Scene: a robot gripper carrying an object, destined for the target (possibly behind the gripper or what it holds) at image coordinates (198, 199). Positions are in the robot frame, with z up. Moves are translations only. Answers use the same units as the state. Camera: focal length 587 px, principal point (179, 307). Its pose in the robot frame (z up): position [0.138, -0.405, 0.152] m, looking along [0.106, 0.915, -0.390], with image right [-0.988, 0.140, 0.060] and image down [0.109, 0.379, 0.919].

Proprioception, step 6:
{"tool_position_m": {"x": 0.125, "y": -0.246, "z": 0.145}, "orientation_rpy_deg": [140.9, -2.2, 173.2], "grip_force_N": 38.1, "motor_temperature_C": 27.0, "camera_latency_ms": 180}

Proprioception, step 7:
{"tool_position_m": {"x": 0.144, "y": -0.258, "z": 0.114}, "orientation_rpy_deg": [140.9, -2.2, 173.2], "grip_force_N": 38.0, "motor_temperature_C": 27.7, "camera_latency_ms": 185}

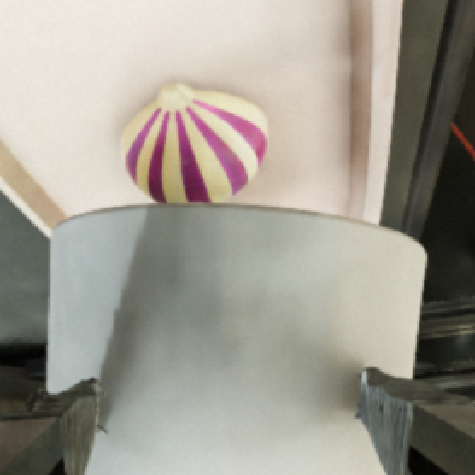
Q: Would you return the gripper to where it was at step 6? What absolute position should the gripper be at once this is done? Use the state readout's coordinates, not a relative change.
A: {"x": 0.125, "y": -0.246, "z": 0.145}
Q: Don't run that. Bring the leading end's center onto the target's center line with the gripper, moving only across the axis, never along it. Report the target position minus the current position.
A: {"x": 0.011, "y": 0.000, "z": 0.000}
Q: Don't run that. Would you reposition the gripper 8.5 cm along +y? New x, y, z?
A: {"x": 0.144, "y": -0.173, "z": 0.114}
